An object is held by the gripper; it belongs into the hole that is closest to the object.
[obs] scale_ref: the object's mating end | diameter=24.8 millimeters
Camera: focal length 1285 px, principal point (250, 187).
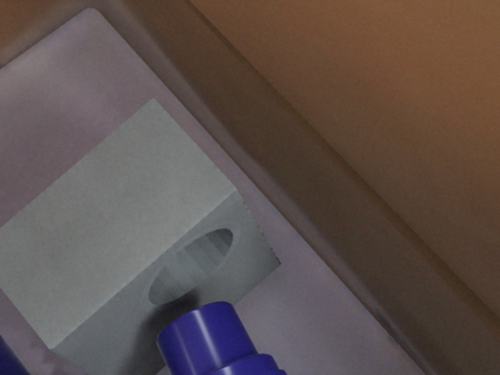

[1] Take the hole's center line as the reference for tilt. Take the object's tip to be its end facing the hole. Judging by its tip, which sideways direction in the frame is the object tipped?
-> Right
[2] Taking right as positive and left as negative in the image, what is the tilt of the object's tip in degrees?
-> 13.8°
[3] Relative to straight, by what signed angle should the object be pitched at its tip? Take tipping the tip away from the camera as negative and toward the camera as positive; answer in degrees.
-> -3.3°
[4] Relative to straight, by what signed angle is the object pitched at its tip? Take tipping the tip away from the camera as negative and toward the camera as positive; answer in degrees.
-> +3.3°
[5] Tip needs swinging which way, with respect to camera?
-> Away from the camera.
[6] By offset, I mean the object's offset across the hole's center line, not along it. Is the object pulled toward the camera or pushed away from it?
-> pushed
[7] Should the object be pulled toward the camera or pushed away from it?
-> pulled
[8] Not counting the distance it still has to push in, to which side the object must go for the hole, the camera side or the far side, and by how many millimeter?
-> To the camera side, 5.6 mm.
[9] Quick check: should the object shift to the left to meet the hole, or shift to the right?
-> It should shift to the right.
